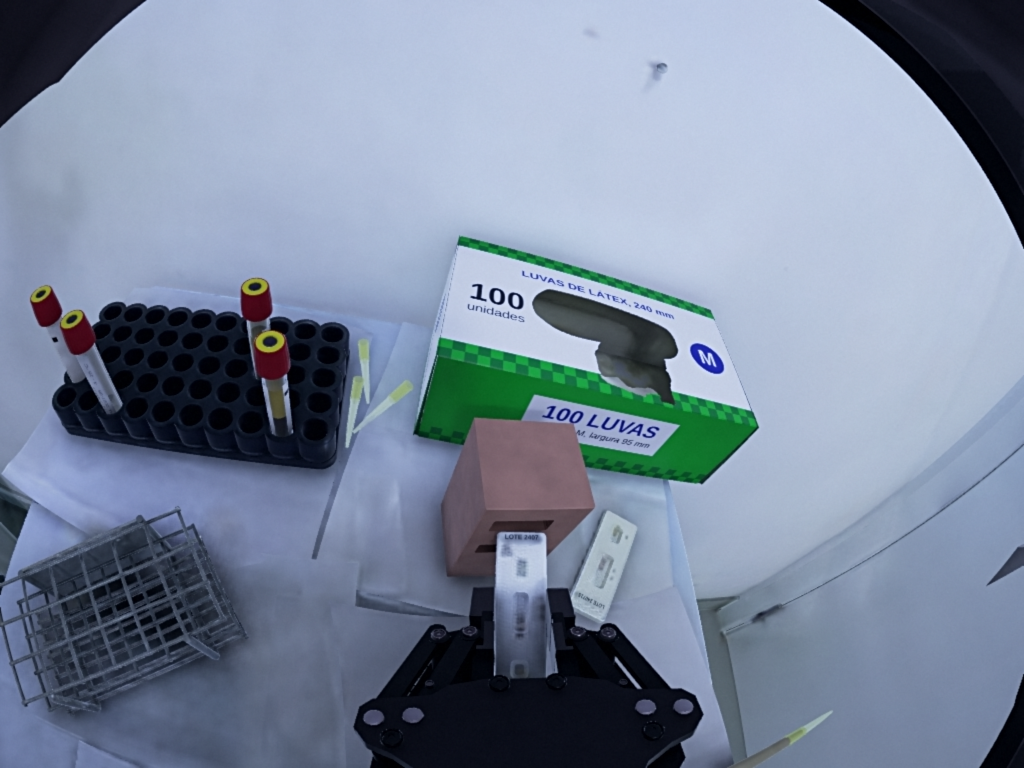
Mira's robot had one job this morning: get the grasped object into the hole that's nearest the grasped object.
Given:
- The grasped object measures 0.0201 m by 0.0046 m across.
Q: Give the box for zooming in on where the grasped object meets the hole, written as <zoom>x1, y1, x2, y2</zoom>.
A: <zoom>410, 500, 640, 730</zoom>
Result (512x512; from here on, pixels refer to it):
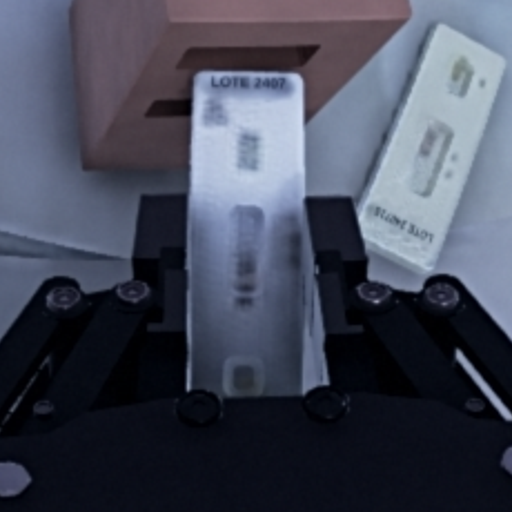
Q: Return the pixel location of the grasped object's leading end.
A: (248, 75)
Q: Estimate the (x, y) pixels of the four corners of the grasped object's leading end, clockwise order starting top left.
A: (194, 68), (302, 71), (300, 80), (194, 77)
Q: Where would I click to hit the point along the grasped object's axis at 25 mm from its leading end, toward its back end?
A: (246, 204)
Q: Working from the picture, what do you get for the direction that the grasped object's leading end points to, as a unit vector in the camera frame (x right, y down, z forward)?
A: [0.02, -0.77, 0.63]
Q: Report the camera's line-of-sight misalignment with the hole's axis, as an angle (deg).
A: 68
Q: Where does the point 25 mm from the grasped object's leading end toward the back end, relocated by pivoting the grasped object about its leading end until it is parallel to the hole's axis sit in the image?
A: (269, 202)
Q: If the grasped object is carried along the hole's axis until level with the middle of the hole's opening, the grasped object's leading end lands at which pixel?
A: (246, 67)
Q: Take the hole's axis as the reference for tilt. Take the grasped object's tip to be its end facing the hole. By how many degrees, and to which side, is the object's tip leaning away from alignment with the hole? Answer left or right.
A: 10 degrees, right
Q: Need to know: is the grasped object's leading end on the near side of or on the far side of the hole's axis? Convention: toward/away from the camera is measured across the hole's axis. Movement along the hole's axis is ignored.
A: far side
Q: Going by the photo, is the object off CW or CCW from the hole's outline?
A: It's off 16° CCW.
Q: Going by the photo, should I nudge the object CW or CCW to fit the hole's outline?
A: Nudge it 16° CW.
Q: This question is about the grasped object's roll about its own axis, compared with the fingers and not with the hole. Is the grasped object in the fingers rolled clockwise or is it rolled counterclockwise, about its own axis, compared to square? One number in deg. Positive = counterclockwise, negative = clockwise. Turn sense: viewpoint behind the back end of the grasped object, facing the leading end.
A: 1
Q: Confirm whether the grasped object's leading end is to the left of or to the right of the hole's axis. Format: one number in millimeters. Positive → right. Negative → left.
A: -0.5
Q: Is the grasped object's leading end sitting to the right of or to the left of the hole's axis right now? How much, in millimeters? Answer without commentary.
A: 0.5 mm left
